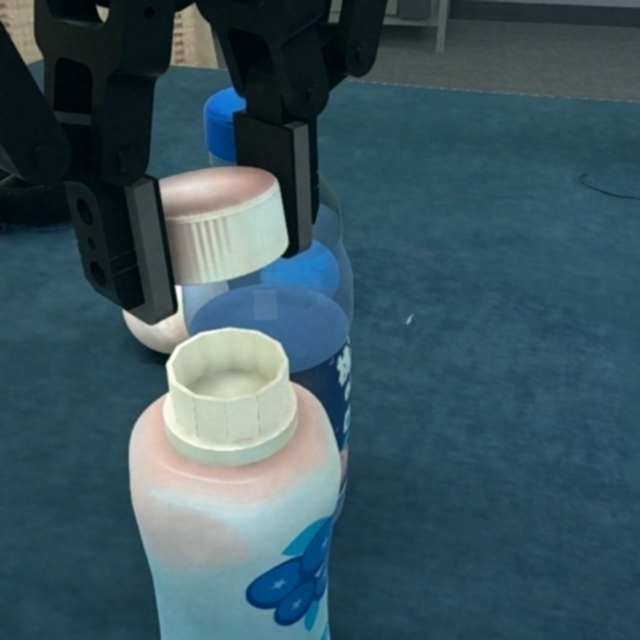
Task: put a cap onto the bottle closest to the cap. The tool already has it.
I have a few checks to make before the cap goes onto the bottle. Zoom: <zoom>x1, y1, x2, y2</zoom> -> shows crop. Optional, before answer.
<zoom>30, 140, 360, 470</zoom>
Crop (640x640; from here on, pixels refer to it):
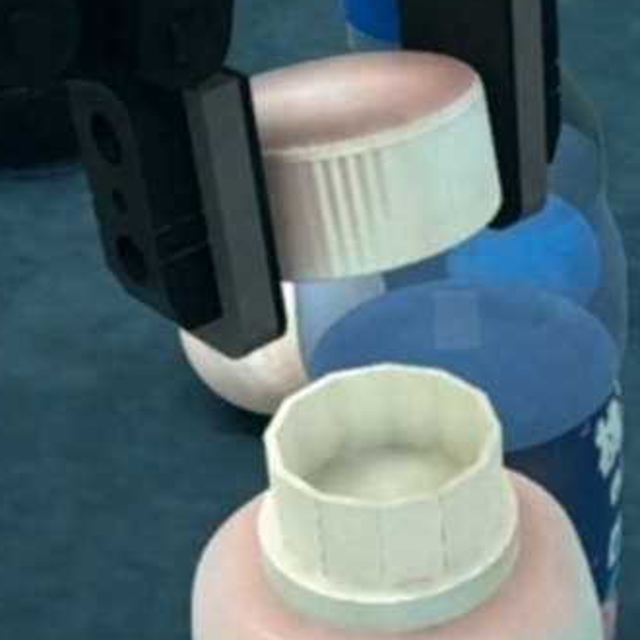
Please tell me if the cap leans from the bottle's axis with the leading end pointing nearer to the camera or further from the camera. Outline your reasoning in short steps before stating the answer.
If it were straight, the cap would be seen about 60° from end-on
It's seen about 70° from end-on
Its back end leans 70 - 60 = 10° further from the camera, so its leading end points nearer to the camera
Final answer: Nearer
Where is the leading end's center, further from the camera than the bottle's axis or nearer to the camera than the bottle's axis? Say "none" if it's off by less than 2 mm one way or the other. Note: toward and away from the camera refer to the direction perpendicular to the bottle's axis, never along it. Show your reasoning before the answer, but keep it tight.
Leading end at [354, 221], bottle at [383, 431]
Gap along the axis ≈ 34.1 mm
Pushed straight on, it lands at [371, 421]
Its miss has a component of 10.5 px further from the camera
Scale that way ≈ 4.13 px/mm
Offset = 10.5 / 4.13 = 2.5 mm
Final answer: Further
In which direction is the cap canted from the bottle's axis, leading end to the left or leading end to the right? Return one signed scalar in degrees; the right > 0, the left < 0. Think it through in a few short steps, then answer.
Leading end at [354, 221]
10 mm back along its center line: [340, 151]
If it were straight, that would be at [349, 155]
The difference has a component of 8.3 px to the left
At about 7.62 px/mm, that's 8.3 / 7.62 = 1.1 mm
Its back end leans asin(1.1 / 10) = 6° that way, so its leading end points to the right
Final answer: 6
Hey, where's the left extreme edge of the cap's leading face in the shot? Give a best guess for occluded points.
[206, 247]
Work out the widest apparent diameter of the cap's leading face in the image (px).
299
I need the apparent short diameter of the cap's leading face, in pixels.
104
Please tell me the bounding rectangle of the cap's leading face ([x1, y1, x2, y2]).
[206, 167, 501, 284]
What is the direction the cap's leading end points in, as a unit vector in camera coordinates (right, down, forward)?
[0.13, 0.89, 0.44]
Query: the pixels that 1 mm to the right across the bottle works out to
6.9
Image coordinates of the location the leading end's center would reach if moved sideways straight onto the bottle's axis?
[367, 230]
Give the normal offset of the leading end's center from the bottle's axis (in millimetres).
3.0
